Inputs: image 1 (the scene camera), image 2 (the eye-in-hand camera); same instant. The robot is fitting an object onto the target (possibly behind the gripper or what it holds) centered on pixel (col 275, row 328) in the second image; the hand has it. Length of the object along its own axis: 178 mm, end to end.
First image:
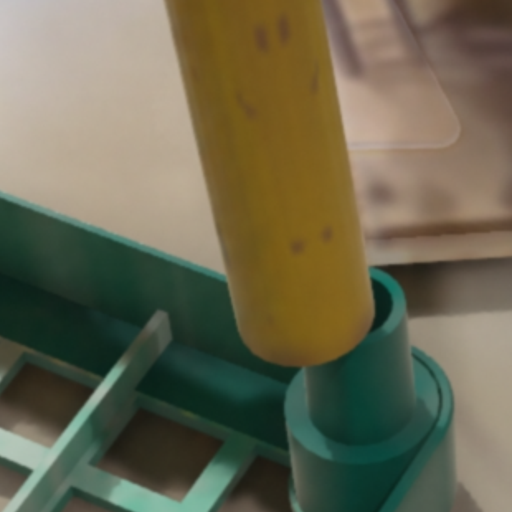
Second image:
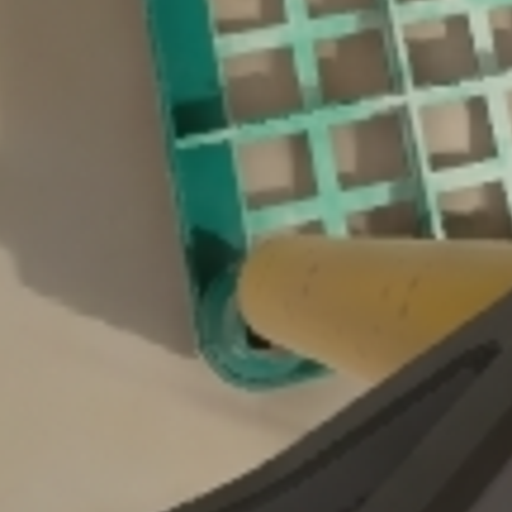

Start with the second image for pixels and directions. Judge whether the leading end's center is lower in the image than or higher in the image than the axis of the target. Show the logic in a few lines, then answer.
Leading end at (287, 288), target at (275, 328)
Gap along the axis ≈ 3.1 mm
Pushed straight on, it lands at (285, 287)
Its miss has a component of 40.3 px up in the image
Scale that way ≈ 5.54 px/mm
Offset = 40.3 / 5.54 = 7.3 mm
Answer: Higher

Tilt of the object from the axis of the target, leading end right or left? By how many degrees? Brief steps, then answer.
Leading end at (287, 288)
50 mm back along its center line: (351, 302)
If it were straight, that would be at (328, 304)
The difference has a component of 22.2 px right
At about 6.28 px/mm, that's 22.2 / 6.28 = 3.5 mm
Its rear end leans asin(3.5 / 50) = 4° that way, so its leading end points left
Answer: Left, 4 degrees

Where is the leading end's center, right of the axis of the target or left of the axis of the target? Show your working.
Leading end at (287, 288), target at (275, 328)
Gap along the axis ≈ 3.1 mm
Pushed straight on, it lands at (285, 287)
Its miss has a component of 9.7 px right
Scale that way ≈ 5.12 px/mm
Offset = 9.7 / 5.12 = 1.9 mm
Answer: Right

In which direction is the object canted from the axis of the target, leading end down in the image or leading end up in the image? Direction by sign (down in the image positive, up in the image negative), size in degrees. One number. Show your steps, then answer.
Leading end at (287, 288)
50 mm back along its center line: (351, 302)
If it were straight, that would be at (328, 304)
The difference has a component of 2.0 px up in the image
At about 6.85 px/mm, that's 2.0 / 6.85 = 0.3 mm
Its rear end leans asin(0.3 / 50) = 0° that way
Answer: 0
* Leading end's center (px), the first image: (306, 315)
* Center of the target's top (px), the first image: (351, 305)
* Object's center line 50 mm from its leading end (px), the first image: (252, 49)
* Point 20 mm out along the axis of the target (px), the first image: (341, 209)
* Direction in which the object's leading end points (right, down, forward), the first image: [0.15, 0.69, 0.71]
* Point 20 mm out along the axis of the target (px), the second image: (288, 337)
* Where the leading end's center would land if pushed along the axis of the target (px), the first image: (307, 330)

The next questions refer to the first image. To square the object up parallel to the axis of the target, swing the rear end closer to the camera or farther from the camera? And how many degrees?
Closer, 3 degrees

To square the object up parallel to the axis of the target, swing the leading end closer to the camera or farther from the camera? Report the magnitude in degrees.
Farther, 3 degrees
